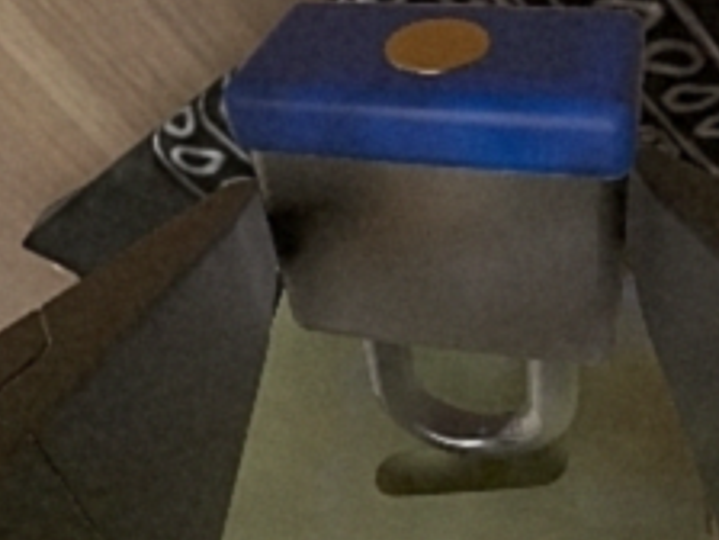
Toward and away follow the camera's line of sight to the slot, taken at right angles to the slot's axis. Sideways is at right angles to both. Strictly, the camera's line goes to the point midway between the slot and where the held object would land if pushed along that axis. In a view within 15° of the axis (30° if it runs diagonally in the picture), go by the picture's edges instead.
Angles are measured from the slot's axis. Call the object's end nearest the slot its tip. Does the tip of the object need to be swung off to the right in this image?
Yes.

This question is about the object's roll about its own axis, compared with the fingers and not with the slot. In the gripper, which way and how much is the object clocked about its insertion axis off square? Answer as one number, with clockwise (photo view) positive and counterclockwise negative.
15°

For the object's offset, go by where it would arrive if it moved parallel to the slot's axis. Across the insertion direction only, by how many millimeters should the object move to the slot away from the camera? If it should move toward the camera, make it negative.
+1.3 mm

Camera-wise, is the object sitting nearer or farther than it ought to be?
nearer

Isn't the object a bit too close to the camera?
Yes

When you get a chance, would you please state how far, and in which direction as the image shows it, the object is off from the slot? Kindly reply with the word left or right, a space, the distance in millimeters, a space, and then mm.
right 2.8 mm

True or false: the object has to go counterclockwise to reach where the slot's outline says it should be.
True.

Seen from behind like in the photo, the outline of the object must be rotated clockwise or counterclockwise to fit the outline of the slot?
counterclockwise

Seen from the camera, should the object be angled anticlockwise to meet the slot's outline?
Yes
